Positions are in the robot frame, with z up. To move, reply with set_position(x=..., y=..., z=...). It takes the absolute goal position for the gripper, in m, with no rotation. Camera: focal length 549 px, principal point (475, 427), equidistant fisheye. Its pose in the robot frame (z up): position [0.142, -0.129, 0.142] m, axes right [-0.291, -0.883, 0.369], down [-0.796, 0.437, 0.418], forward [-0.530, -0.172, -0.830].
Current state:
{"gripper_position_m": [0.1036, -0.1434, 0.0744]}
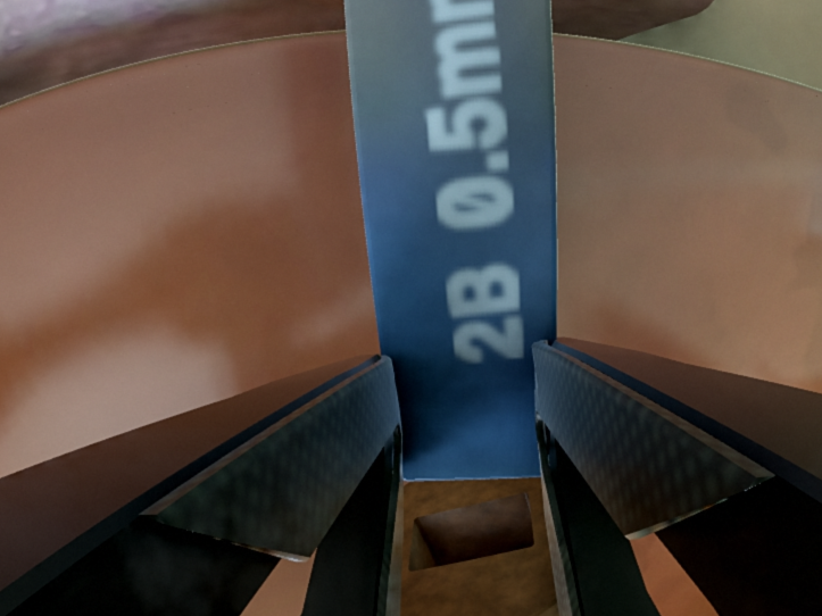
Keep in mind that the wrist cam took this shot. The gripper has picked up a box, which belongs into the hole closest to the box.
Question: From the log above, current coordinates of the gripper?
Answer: [0.1036, -0.1434, 0.0744]
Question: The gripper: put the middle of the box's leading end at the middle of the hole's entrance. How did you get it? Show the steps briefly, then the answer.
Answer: Now at [0.1036, -0.1434, 0.0744]
Move by [-0.0199, 0.0051, -0.0068]
x: 0.1036 - 0.0199 = 0.0837
y: -0.1434 + 0.0051 = -0.1383
z: 0.0744 - 0.0068 = 0.0676
Answer: set_position(x=0.0837, y=-0.1383, z=0.0676)
